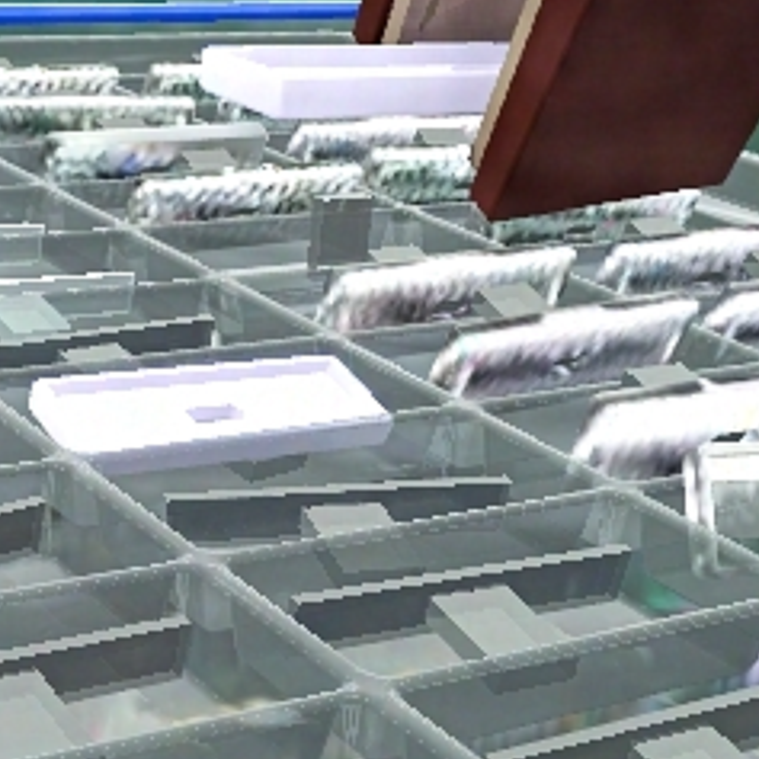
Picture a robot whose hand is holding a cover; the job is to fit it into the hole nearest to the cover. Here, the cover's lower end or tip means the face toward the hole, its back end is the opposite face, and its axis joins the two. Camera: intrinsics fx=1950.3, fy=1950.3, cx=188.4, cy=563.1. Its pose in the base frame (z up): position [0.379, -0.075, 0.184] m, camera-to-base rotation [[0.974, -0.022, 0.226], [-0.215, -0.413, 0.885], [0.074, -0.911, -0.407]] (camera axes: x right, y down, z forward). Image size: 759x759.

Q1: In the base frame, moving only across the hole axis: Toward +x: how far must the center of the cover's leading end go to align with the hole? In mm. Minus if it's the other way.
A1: -1.6
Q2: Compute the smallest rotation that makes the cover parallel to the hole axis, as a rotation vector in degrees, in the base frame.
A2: [0, 0, 0]
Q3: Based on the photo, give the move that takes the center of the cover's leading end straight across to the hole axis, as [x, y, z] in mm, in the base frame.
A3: [-1.6, 4.1, 0.0]
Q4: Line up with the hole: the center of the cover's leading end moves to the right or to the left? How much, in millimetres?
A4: Left, 2.9 mm
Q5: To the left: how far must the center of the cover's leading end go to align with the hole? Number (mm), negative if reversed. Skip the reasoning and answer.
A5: 2.9
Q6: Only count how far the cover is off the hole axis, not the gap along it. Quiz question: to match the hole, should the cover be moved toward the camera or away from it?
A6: Away from it
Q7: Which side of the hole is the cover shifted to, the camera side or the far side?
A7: The camera side, 3.4 mm.
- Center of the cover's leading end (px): (427, 98)
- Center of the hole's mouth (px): (348, 472)
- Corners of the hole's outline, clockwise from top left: (86, 459), (459, 408), (604, 485), (210, 551)
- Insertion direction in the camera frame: [-0.07, 0.91, 0.41]
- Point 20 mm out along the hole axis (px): (373, 251)
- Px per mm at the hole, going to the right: 11.4
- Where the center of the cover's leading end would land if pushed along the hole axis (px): (379, 490)
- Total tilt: 0 degrees
